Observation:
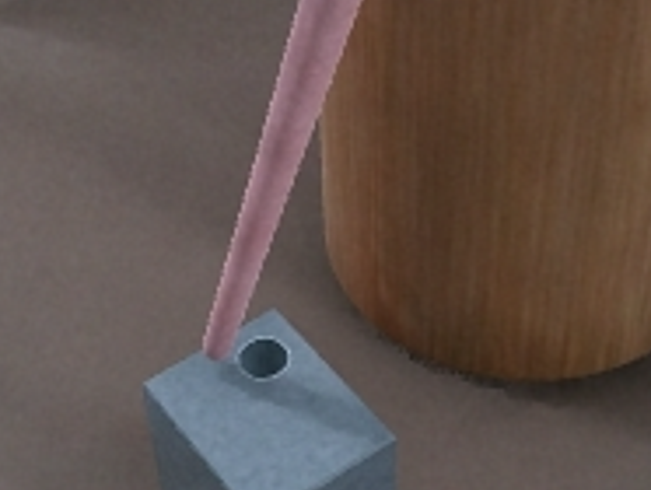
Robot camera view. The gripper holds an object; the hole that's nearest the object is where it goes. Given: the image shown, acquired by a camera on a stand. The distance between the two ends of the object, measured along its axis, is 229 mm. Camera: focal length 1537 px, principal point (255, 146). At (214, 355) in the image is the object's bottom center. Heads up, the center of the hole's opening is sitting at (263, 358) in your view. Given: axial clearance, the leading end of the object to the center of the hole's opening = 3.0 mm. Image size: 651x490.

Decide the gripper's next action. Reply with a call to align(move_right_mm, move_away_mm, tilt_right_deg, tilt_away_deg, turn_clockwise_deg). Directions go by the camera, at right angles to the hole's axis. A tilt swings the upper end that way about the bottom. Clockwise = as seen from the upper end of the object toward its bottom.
align(7.3, 0.8, -14, 8, 0)
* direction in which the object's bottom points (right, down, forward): [-0.19, 0.63, 0.76]
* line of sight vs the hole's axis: 38.8°
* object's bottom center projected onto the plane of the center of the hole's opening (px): (215, 367)
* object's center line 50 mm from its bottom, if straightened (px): (181, 104)
